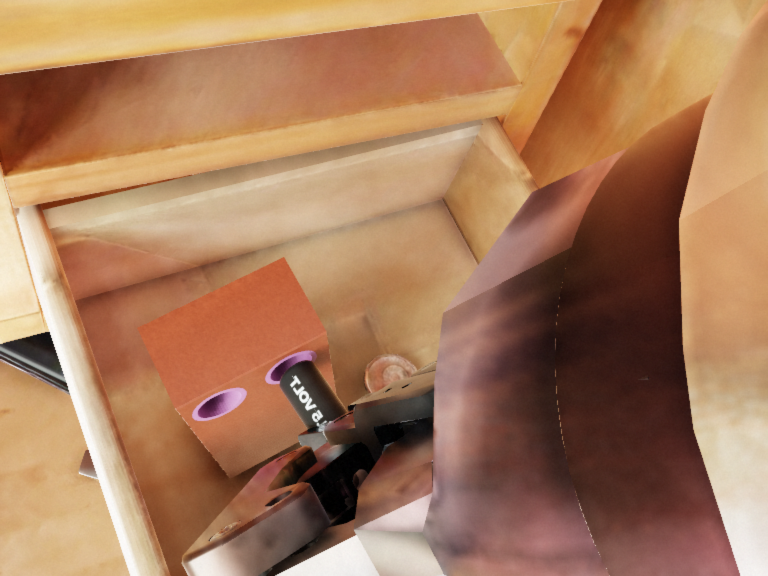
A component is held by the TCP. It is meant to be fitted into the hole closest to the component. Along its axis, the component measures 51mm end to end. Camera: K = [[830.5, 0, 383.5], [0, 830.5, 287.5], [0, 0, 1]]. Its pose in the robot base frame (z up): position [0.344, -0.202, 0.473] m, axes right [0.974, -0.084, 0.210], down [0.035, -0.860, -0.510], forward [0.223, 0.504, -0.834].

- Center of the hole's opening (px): (291, 367)
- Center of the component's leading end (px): (295, 372)
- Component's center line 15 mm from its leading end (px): (323, 411)
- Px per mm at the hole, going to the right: 3.4
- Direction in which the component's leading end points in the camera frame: [-0.58, -0.72, 0.37]
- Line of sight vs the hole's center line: 70°
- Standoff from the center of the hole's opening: 1.8 mm
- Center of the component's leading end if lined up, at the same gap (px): (294, 372)
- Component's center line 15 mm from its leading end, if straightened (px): (318, 415)
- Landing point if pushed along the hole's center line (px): (292, 367)

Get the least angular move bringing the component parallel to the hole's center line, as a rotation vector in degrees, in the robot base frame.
[3, 2, -6]

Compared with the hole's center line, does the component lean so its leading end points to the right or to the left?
Left

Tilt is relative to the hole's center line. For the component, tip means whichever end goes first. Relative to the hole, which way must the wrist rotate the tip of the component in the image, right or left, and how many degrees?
Right, 6 degrees

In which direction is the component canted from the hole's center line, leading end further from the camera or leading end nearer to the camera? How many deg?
Further, 2°

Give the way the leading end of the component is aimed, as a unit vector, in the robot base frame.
[-0.51, 0.86, -0.06]
